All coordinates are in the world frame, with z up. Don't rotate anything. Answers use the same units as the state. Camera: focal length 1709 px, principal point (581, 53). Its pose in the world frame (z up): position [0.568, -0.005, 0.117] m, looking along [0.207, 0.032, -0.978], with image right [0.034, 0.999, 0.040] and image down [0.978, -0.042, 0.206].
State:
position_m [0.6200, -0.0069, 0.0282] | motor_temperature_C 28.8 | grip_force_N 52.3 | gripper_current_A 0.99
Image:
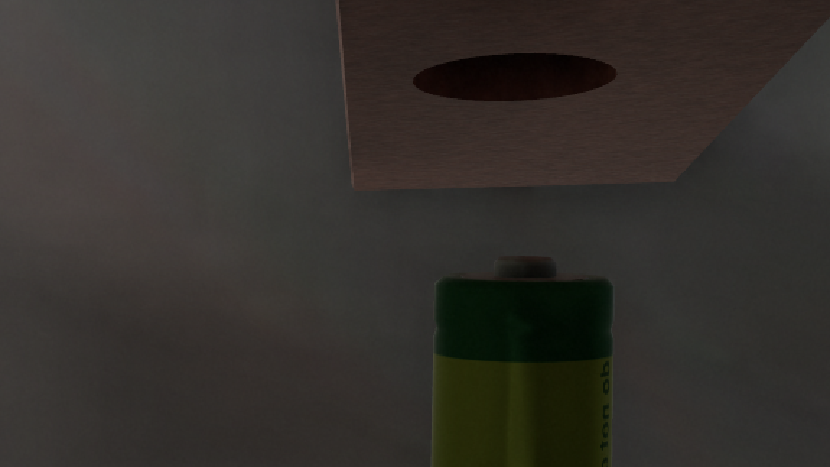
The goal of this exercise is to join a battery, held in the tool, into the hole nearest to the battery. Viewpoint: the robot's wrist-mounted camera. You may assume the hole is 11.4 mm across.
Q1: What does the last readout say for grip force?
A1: 52.3 N
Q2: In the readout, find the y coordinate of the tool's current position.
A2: -0.0069
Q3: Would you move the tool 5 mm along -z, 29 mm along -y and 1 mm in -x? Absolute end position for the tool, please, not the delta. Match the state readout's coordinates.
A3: [0.6190, -0.0359, 0.0232]
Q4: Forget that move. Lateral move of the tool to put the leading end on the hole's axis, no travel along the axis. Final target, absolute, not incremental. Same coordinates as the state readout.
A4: [0.6179, -0.0070, 0.0325]
